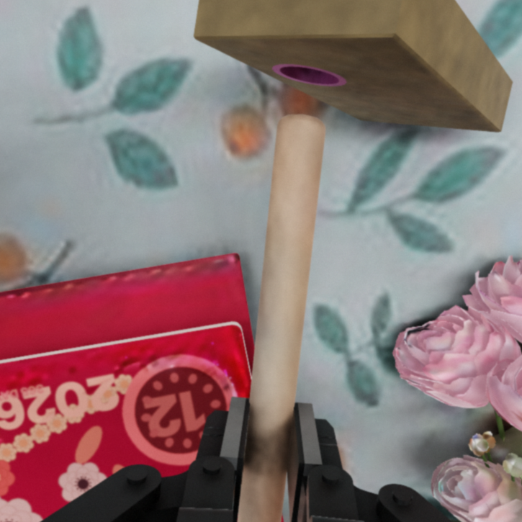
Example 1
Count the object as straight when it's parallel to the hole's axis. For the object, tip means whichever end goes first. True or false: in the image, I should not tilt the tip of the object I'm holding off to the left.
True
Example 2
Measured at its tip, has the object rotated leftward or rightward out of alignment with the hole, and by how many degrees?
Leftward, 4°
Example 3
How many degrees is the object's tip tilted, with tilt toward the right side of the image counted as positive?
-4°
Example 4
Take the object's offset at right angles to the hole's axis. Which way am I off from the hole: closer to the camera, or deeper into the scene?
Closer to the camera.
